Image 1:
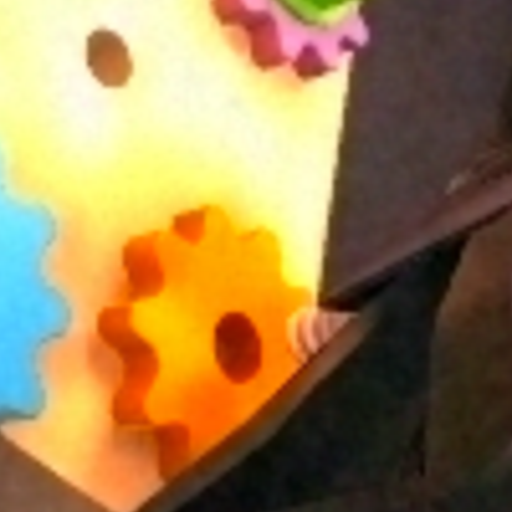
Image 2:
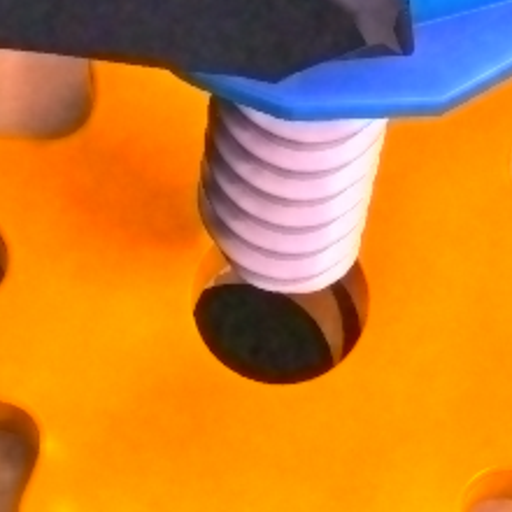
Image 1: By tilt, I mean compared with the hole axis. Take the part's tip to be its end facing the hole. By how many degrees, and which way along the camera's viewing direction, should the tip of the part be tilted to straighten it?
8.0° toward the camera
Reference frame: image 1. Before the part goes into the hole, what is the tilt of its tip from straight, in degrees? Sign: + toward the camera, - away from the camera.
-8.0°
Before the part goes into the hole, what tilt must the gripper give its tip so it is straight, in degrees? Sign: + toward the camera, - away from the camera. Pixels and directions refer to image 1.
+8.0°
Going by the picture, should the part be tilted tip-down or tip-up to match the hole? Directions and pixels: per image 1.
tip-up
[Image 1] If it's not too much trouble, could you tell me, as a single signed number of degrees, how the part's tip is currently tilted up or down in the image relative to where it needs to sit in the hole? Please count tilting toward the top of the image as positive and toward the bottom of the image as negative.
-4.3°
